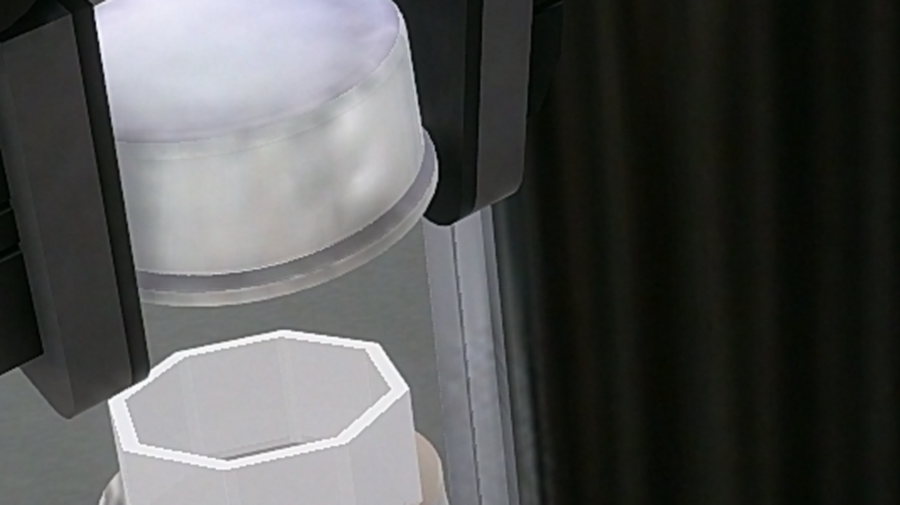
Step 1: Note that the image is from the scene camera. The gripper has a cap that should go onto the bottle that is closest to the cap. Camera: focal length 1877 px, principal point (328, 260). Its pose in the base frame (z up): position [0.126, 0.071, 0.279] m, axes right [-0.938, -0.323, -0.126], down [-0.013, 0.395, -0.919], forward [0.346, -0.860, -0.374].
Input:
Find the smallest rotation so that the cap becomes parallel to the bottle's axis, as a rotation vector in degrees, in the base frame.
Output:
[11, 2, 0]
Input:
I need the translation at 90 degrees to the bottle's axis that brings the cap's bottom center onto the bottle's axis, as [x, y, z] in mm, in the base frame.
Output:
[1.2, 1.4, 0.0]
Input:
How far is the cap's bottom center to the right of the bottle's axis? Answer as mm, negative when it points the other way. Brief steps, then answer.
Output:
Bottom at (245, 195), bottle at (256, 394)
Gap along the axis ≈ 17.4 mm
Pushed straight on, it lands at (274, 387)
Its miss has a component of 19.3 px to the right
Scale that way ≈ 11.9 px/mm
Offset = 19.3 / 11.9 = 1.6 mm
=> 1.6
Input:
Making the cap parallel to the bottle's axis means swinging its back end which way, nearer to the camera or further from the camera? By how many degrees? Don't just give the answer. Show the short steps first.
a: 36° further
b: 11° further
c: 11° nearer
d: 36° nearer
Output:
If it were straight, the cap would be seen about 70° from end-on
It's seen about 59° from end-on
Its back end leans 70 - 59 = 11° nearer to the camera, so its bottom points further from the camera
=> b
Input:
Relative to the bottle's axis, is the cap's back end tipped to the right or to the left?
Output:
Left
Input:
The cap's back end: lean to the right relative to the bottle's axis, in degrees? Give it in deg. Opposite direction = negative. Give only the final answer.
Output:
-2
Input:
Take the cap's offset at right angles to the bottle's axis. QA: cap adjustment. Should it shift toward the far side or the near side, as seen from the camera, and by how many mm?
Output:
Near side, 0.8 mm
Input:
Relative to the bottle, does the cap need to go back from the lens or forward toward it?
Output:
Forward toward the lens, 0.8 mm.
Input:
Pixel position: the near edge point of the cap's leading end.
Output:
(264, 301)
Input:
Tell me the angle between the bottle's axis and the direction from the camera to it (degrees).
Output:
64°
